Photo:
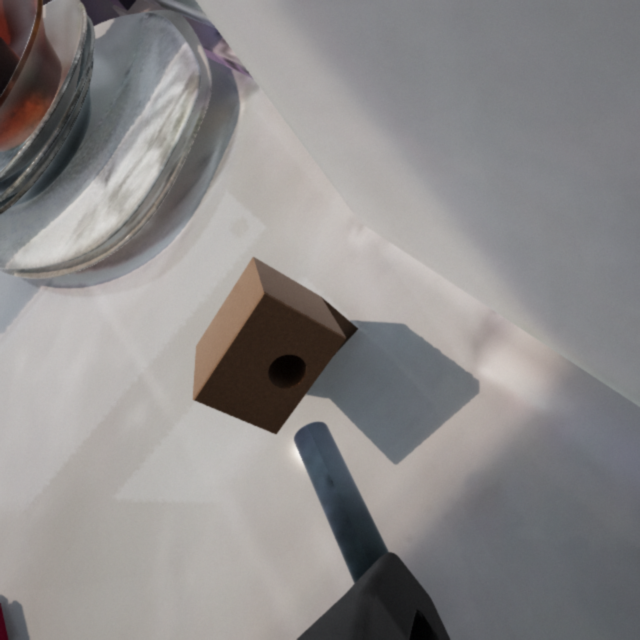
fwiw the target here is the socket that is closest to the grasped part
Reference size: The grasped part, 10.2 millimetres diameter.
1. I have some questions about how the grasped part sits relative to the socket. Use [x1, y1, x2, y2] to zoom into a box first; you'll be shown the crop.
[190, 260, 460, 530]
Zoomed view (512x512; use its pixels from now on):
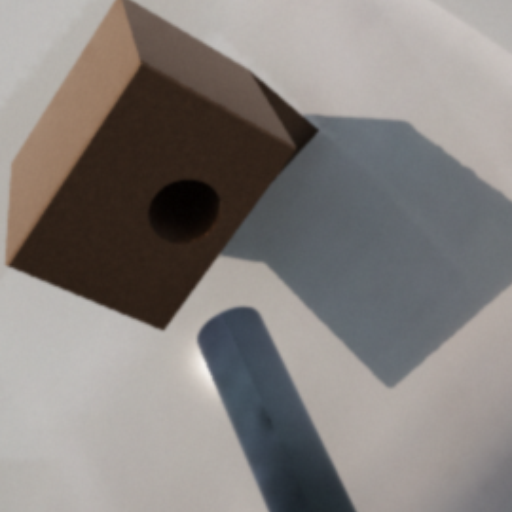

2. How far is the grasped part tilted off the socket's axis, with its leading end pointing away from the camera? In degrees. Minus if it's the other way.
-25

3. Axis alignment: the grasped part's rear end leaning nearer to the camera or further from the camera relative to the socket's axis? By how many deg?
further, 25°

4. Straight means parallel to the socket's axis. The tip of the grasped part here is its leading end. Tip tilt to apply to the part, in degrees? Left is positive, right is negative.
-7°

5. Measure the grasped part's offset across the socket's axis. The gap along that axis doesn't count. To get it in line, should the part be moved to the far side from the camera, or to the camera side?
To the camera side, 9.1 mm.

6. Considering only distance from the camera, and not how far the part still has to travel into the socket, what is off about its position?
It is too far from the camera

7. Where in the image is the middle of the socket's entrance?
(185, 212)

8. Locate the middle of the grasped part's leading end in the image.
(226, 323)

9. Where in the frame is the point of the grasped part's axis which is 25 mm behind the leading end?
(299, 484)

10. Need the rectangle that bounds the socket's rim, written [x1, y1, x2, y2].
[148, 179, 221, 243]

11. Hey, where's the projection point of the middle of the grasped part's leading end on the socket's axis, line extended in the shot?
(205, 277)

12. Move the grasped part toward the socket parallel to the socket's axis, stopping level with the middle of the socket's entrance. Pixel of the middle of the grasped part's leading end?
(204, 254)
